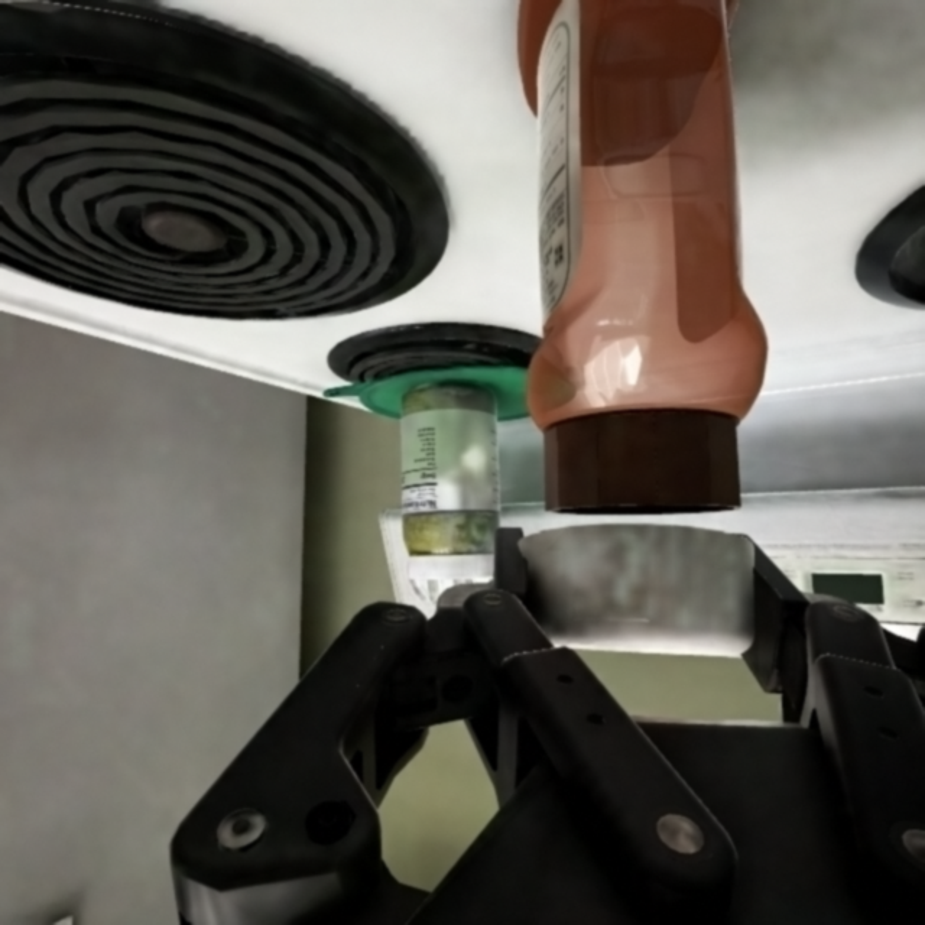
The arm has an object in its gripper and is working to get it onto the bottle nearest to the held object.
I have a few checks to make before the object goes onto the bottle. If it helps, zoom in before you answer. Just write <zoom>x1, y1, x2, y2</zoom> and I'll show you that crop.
<zoom>440, 360, 910, 830</zoom>
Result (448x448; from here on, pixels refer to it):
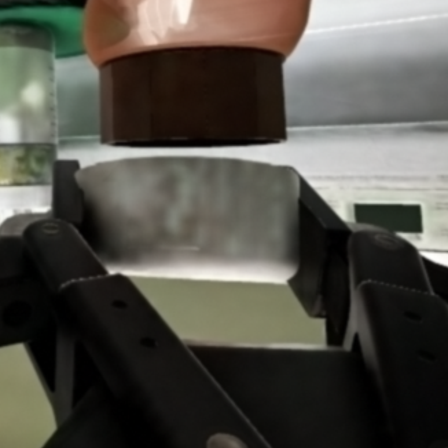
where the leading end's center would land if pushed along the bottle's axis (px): [180, 142]
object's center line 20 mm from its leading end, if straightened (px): [183, 258]
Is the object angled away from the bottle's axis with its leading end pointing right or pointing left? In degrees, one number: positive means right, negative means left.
0
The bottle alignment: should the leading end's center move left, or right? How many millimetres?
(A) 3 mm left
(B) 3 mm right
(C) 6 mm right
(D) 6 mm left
B
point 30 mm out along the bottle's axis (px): [195, 259]
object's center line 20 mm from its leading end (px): [183, 259]
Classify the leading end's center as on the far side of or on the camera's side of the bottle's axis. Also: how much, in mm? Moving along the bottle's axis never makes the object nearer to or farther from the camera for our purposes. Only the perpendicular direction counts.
Hard to tell from this view: probably between 21 mm to the camera's side and 7 mm to the far side. I'd look again from closer, or from another side.
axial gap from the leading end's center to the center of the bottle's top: 9 mm
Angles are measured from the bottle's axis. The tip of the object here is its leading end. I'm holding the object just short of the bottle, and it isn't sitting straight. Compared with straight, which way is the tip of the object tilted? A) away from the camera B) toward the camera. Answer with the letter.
A
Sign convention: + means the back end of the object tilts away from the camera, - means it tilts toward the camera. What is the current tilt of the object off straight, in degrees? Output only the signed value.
-10
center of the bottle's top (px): [191, 144]
